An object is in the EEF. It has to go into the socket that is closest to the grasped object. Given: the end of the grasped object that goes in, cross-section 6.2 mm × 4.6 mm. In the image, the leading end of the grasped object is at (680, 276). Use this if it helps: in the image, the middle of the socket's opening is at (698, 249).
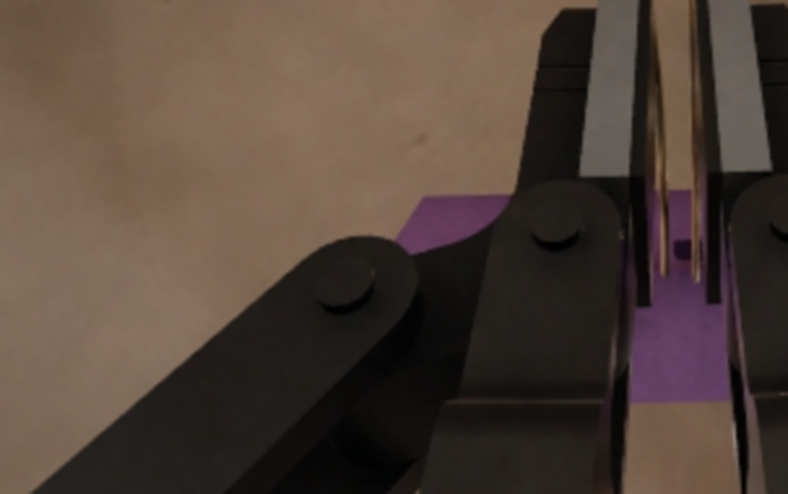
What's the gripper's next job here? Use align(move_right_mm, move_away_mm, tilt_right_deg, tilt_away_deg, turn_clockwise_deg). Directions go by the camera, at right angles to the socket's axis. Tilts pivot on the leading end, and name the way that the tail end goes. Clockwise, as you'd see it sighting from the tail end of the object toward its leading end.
align(2.8, 9.7, 1, -1, -1)
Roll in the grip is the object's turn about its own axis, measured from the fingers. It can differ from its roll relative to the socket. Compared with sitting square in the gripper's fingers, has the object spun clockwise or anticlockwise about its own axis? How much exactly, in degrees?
Unclear from this view: probably between 25° clockwise and 3° anticlockwise. I'd look again from closer, or from another side.
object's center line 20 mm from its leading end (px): (673, 141)
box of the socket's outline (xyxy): [672, 239, 725, 260]
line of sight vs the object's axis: 63°
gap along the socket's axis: 1 mm
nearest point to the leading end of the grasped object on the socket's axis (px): (698, 244)
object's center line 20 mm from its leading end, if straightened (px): (675, 142)
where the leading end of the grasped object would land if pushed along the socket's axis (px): (680, 282)
